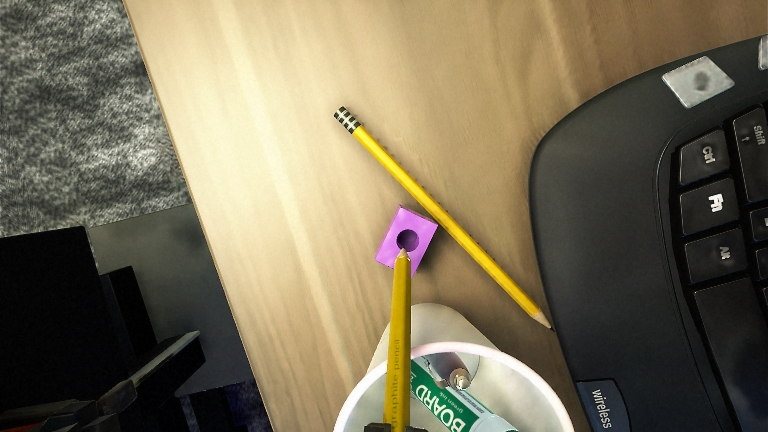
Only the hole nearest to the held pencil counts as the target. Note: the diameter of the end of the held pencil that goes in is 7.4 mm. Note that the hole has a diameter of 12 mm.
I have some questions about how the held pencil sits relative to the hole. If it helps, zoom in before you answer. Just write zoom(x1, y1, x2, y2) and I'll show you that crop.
zoom(340, 200, 440, 300)
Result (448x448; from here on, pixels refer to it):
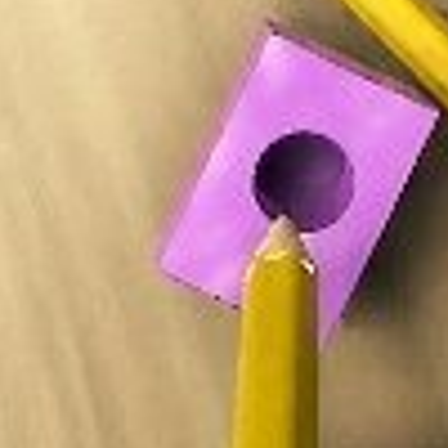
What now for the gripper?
Tilt the held pencil's rear end 3° to the right and 18° toward the top of the picture, pivoting on its leading end. Shift the held pencil 3 mm to the right. Then guide it straight in.
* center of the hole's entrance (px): [303, 182]
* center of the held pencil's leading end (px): [285, 207]
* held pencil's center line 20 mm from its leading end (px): [281, 299]
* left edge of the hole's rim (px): [251, 182]
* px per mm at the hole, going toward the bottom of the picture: 8.5
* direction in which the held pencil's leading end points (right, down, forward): [0.06, -0.39, 0.92]
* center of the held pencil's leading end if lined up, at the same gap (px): [311, 206]
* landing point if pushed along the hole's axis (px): [279, 183]
